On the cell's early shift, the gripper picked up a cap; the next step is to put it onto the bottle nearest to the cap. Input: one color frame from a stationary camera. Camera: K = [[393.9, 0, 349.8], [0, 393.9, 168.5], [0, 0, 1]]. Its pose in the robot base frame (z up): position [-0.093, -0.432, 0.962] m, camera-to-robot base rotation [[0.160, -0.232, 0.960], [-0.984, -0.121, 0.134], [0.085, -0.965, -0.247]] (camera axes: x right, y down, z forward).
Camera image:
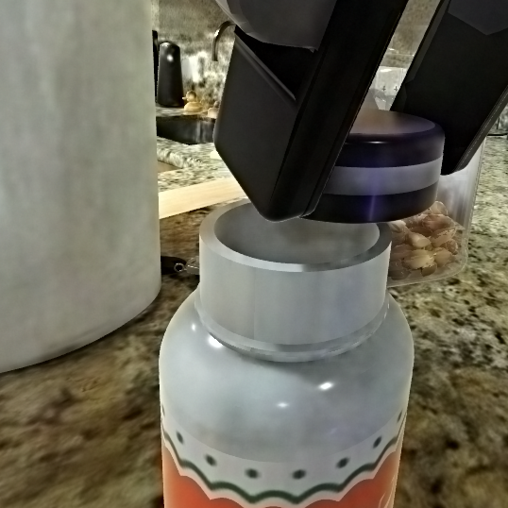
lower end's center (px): (340, 186)
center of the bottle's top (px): (299, 224)
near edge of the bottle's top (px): (289, 272)
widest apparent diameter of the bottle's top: 192 px
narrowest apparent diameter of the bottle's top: 77 px
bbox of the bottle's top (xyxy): [199, 194, 391, 271]
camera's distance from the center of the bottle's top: 7.7 cm
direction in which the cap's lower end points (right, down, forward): [-0.07, 0.96, 0.27]
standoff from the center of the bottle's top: 6 mm
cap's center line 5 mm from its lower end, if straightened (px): (342, 163)
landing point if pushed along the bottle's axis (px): (338, 211)
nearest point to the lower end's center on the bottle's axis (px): (300, 196)
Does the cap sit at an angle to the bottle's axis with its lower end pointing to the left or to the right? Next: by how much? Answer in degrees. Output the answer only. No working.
right, 1°
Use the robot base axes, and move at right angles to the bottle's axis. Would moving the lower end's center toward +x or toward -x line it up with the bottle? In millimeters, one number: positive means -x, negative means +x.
10
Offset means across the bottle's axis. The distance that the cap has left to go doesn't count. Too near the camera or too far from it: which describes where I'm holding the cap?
Too far from it.
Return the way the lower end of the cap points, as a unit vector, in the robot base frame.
[0.03, -0.01, -1.00]
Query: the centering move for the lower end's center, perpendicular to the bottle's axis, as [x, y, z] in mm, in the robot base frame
[-9.8, 5.8, 0.0]
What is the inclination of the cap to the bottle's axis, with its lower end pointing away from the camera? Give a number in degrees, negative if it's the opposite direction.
1
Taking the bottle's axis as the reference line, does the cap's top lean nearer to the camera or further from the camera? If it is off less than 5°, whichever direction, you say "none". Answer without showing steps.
none
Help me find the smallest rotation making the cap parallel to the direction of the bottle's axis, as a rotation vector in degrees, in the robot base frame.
[1, 2, 0]
